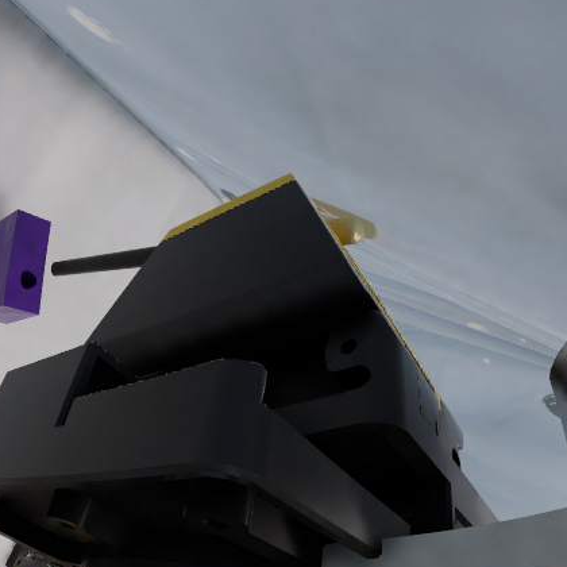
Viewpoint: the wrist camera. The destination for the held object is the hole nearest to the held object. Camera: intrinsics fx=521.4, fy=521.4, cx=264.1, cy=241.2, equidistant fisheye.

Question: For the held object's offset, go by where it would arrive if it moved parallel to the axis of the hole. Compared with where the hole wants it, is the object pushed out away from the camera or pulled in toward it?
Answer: Pushed out

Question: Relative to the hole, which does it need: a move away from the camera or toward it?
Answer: toward

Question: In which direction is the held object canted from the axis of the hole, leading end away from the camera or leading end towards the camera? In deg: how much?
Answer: Away, 10°
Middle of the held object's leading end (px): (57, 269)
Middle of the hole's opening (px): (28, 279)
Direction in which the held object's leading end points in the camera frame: [-0.74, 0.10, 0.67]
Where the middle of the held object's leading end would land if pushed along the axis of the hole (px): (34, 278)
